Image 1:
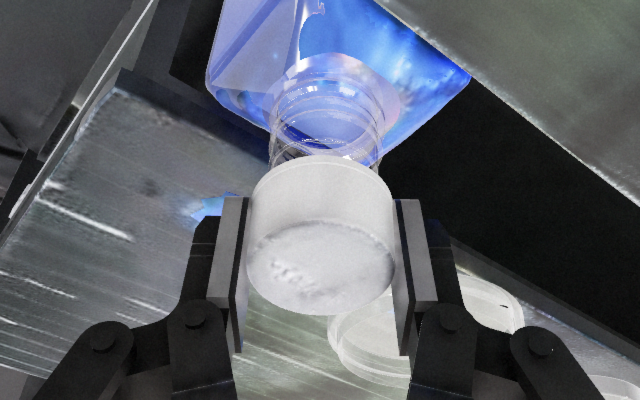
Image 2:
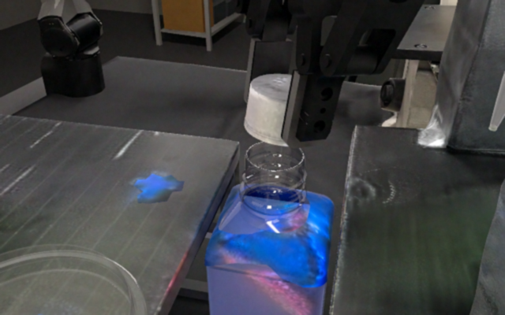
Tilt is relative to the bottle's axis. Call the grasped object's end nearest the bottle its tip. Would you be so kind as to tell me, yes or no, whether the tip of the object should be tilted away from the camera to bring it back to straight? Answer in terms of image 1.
No

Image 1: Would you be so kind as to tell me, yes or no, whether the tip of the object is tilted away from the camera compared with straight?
Yes

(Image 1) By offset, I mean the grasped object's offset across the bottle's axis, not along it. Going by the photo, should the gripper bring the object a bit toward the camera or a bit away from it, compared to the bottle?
A bit away from the camera, 3.8 mm.
